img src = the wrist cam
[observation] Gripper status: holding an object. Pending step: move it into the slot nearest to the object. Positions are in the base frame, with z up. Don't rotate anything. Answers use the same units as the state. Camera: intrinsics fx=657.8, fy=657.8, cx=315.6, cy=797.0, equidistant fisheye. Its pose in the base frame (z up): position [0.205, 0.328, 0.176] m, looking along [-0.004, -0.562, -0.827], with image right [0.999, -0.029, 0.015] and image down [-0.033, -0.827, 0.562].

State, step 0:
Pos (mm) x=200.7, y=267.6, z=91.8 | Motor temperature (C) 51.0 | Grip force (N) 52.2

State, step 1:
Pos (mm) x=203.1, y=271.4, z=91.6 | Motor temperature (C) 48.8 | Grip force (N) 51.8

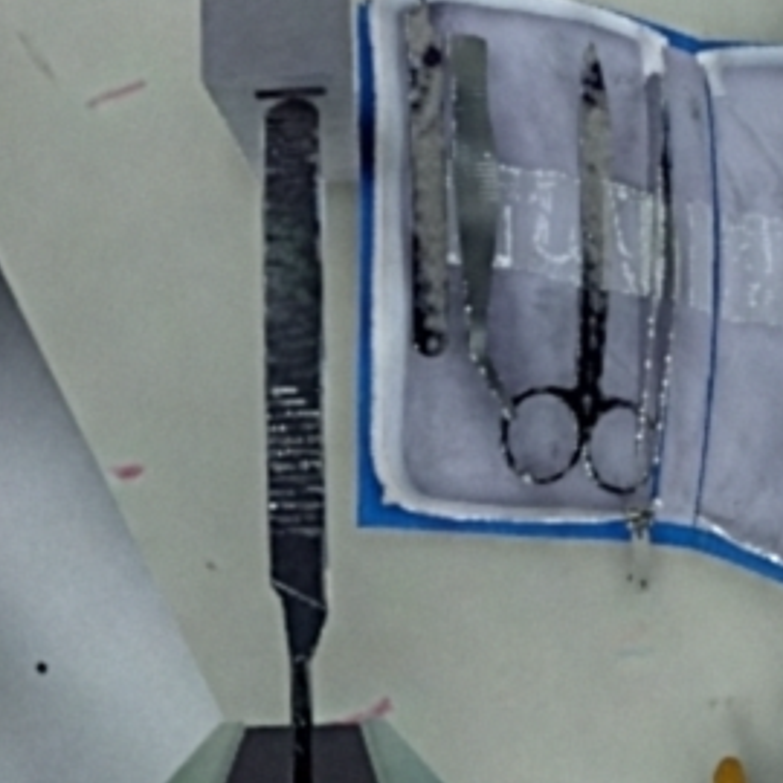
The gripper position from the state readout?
x=203.1, y=271.4, z=91.6
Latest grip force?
51.8 N
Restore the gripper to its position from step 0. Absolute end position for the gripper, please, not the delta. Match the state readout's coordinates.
x=200.7, y=267.6, z=91.8
